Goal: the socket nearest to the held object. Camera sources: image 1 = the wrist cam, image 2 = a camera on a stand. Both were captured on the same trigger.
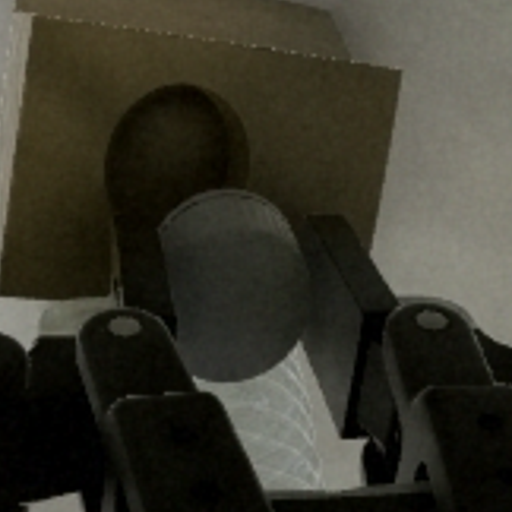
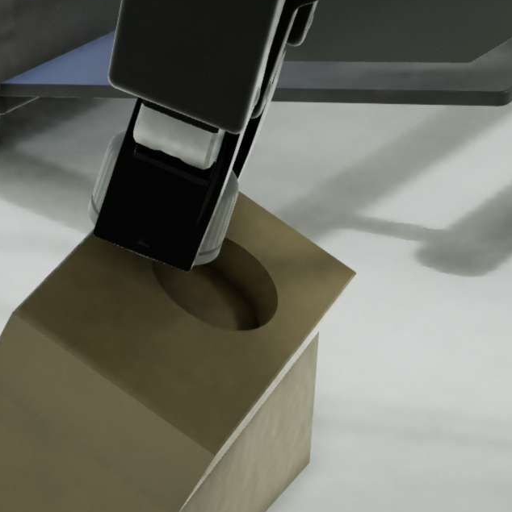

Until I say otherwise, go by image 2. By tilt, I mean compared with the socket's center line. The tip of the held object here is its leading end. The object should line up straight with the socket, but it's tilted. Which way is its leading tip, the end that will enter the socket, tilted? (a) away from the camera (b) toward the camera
b

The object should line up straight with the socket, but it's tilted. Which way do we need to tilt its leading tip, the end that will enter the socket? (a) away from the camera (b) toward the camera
a

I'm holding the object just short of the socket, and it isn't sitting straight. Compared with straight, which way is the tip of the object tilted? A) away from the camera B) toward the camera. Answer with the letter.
B

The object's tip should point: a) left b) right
a

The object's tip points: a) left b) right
b

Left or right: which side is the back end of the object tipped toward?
Left

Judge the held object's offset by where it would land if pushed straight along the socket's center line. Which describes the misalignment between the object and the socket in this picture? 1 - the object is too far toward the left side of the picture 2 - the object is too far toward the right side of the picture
1
